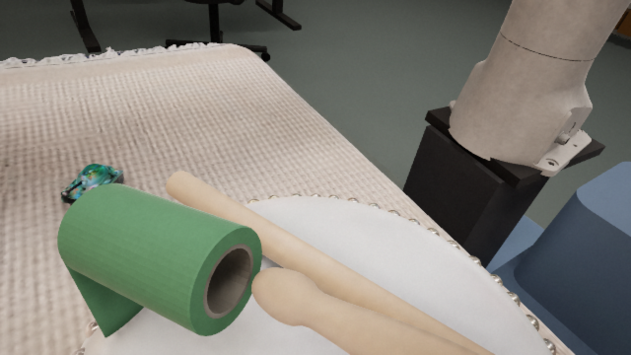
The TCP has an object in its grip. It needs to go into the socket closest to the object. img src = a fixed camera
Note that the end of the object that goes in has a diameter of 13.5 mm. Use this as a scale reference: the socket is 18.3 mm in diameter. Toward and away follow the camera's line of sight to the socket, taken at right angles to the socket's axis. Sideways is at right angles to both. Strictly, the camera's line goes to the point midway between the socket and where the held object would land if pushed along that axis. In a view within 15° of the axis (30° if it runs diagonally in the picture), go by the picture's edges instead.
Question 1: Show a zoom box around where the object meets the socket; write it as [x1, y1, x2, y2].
[100, 15, 440, 355]
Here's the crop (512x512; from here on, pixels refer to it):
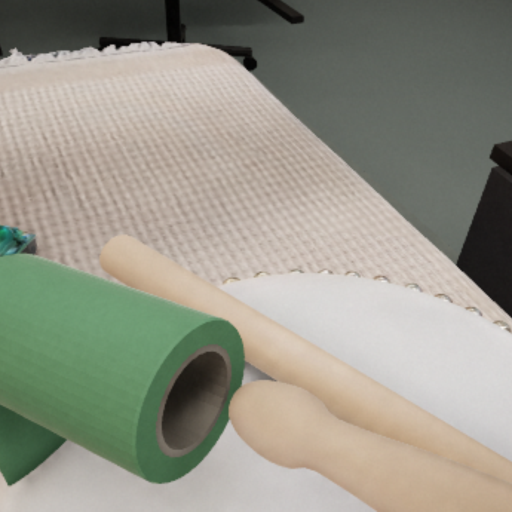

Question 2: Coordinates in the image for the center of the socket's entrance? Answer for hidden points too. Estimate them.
[197, 399]

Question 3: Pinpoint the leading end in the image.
[234, 398]

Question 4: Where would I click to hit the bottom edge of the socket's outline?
[174, 450]

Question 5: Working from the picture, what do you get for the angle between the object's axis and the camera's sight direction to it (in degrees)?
71

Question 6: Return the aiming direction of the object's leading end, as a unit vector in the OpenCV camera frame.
[-0.89, -0.35, 0.29]

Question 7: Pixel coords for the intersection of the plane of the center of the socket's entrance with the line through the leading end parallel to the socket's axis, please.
[207, 387]

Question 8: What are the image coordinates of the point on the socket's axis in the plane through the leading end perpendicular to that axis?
[224, 411]

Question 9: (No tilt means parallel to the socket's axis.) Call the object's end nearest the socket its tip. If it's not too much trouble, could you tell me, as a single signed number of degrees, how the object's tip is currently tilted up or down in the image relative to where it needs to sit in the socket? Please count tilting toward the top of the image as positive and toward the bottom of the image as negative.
+4°

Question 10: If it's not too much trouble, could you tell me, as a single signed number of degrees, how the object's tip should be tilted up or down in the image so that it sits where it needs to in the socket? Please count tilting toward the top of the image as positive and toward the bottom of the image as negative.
-4°

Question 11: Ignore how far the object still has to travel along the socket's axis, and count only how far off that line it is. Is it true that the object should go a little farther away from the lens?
No

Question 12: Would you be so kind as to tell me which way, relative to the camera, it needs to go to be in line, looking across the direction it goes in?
Toward the camera

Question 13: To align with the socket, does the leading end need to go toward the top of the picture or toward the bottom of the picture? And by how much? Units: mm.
2.7 mm down

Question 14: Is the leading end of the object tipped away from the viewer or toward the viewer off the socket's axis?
toward

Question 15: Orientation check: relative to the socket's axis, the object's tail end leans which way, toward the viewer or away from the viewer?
away
